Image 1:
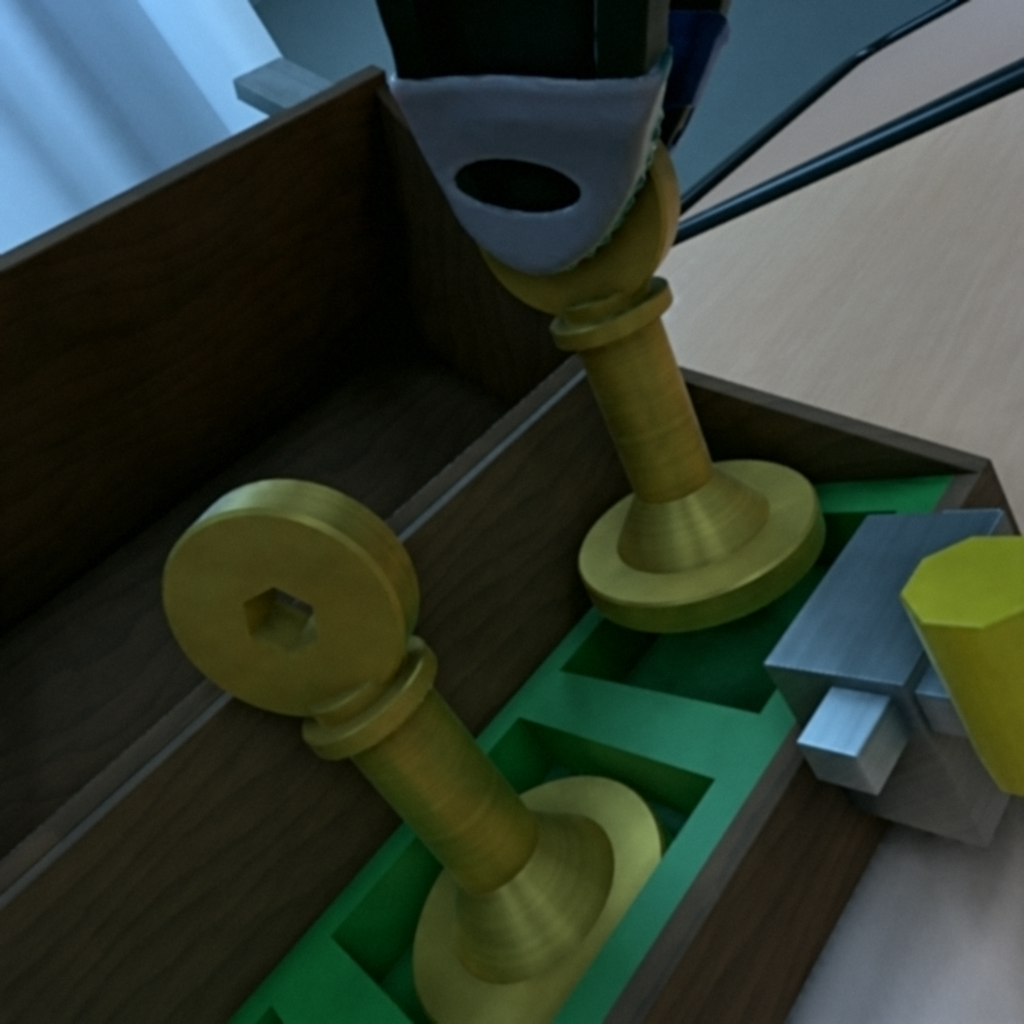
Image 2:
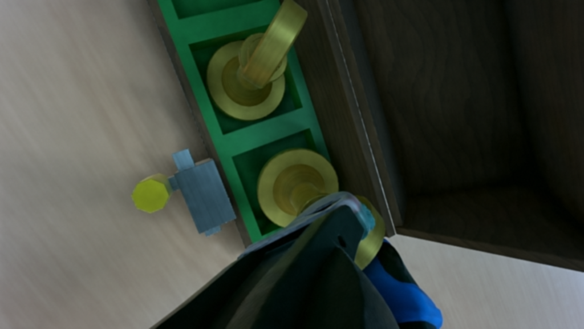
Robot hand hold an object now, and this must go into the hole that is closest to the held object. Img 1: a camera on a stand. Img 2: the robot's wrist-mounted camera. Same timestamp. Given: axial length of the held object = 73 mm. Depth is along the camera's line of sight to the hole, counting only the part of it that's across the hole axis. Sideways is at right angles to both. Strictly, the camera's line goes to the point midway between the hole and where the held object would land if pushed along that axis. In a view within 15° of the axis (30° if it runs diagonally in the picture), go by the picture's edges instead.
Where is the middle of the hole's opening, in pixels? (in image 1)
[718, 595]
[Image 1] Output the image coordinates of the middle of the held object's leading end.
[701, 553]
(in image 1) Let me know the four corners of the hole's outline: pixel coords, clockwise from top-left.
[690, 516], [899, 509], [760, 715], [557, 671]
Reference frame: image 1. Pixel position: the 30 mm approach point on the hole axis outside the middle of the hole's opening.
[631, 448]
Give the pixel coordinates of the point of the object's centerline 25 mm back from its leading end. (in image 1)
[653, 425]
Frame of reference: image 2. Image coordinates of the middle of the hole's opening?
[286, 181]
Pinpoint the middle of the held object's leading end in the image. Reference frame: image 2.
[296, 187]
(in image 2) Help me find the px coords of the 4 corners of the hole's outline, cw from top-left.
[230, 156], [309, 127], [334, 202], [261, 236]
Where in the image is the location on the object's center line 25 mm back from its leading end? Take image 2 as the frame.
[309, 202]
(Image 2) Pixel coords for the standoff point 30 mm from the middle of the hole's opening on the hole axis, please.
[306, 189]
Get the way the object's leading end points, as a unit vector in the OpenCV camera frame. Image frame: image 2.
[-0.18, -0.17, 0.97]
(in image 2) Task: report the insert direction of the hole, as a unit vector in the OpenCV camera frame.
[-0.31, -0.06, 0.95]
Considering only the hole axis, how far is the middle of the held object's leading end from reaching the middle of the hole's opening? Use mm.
5.8 mm
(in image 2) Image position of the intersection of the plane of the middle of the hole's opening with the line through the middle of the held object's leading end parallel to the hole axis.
[293, 185]
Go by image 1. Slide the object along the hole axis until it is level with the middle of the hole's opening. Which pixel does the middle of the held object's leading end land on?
[716, 579]
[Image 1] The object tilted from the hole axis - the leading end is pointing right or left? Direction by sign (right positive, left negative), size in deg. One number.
-8
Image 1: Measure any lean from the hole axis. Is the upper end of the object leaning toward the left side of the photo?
No
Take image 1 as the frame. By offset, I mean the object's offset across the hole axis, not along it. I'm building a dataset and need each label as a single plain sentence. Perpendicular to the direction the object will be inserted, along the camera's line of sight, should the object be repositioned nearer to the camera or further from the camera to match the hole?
It should be repositioned nearer to the camera.
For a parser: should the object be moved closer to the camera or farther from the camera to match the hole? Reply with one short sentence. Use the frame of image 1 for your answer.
It should be moved closer to the camera.
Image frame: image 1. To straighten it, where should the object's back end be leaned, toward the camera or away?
It should be leaned away from the camera.
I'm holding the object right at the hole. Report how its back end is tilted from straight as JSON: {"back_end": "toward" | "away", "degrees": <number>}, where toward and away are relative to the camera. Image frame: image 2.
{"back_end": "toward", "degrees": 4}
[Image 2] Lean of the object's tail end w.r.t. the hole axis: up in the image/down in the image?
down
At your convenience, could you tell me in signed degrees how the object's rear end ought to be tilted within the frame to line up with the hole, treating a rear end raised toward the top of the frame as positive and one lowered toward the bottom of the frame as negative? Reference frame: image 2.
+8°
